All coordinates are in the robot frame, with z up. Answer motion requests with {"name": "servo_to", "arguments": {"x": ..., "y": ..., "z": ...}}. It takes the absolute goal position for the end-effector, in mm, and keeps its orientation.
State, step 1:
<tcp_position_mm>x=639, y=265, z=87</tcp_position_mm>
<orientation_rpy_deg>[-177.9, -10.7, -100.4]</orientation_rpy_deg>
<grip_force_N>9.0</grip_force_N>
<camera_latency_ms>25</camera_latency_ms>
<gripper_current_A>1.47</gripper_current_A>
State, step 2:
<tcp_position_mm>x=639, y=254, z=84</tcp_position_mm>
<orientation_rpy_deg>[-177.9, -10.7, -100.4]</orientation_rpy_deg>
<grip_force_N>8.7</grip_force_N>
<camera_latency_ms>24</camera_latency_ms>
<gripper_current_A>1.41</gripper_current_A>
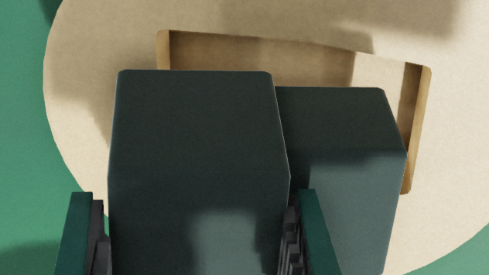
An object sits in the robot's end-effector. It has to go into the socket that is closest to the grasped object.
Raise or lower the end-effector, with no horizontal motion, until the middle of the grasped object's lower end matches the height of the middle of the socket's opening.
{"name": "servo_to", "arguments": {"x": 639, "y": 254, "z": 75}}
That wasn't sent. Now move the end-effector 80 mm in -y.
{"name": "servo_to", "arguments": {"x": 639, "y": 174, "z": 84}}
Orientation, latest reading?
[-177.9, -10.7, -100.4]
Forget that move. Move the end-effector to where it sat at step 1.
{"name": "servo_to", "arguments": {"x": 639, "y": 265, "z": 87}}
